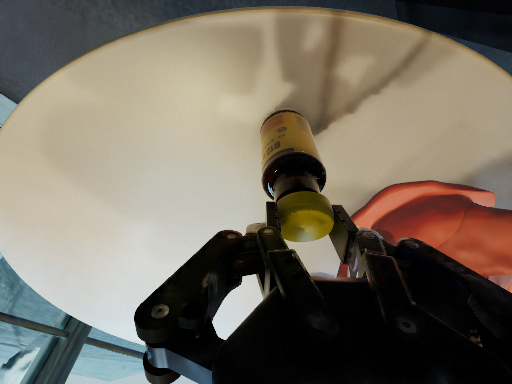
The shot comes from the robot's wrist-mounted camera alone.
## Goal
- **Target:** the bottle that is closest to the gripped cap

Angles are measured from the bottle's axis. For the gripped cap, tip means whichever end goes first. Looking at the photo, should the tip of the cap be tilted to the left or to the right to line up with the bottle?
To the left.
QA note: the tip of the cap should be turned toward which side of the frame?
Left
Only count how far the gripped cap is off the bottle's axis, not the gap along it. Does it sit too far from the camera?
Yes.
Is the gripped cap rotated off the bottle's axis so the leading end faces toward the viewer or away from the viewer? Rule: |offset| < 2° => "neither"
Toward
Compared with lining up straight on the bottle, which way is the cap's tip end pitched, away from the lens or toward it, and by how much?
Toward the lens, 7°
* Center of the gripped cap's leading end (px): x=301, y=210
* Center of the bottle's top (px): x=298, y=205
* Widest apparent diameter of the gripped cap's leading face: 59 px
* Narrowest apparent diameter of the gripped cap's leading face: 35 px
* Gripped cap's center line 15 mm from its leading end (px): x=304, y=228
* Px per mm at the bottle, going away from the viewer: 1.0
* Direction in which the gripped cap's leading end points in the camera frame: [0.01, -0.75, 0.66]
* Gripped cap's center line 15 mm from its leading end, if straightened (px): x=304, y=227
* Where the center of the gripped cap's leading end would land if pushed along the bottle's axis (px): x=301, y=207
